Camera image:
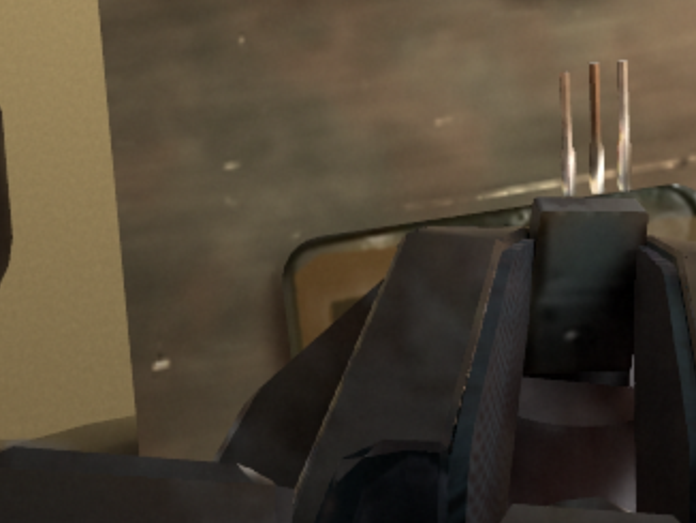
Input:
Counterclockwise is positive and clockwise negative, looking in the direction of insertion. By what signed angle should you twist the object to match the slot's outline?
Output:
-15°
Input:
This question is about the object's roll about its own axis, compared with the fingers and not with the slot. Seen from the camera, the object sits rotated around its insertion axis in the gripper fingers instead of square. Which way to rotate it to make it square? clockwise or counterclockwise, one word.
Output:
clockwise
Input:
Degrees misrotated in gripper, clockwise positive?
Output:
-13°
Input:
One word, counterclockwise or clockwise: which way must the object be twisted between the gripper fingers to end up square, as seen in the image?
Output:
clockwise
